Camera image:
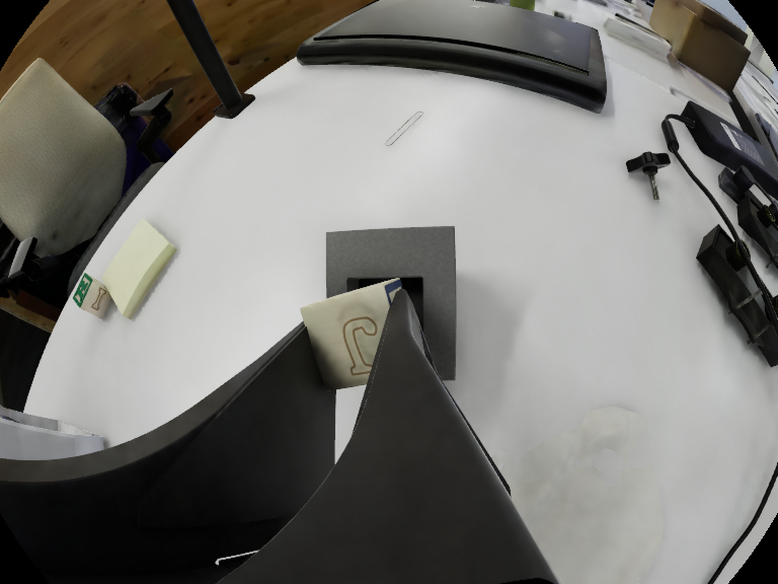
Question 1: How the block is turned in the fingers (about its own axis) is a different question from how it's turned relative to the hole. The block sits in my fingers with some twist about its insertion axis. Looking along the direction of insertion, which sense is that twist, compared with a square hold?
Counterclockwise

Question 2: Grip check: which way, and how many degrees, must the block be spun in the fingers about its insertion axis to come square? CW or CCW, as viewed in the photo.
CW 2°

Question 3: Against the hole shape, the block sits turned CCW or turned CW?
CCW

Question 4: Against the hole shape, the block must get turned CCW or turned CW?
CW

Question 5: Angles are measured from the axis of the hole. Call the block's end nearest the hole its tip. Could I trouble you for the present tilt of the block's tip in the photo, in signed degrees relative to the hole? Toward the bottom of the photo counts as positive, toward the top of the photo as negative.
-5°

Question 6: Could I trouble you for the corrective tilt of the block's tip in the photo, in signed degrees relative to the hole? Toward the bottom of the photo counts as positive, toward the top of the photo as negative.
+5°

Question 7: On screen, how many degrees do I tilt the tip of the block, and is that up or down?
5°, down

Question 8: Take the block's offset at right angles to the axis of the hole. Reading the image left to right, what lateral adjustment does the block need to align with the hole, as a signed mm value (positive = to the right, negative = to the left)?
+3.0 mm

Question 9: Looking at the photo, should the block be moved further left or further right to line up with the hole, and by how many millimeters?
Further right, 3.0 mm

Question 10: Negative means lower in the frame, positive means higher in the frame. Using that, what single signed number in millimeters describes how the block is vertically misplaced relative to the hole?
-2.5 mm

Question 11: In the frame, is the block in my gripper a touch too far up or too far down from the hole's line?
down
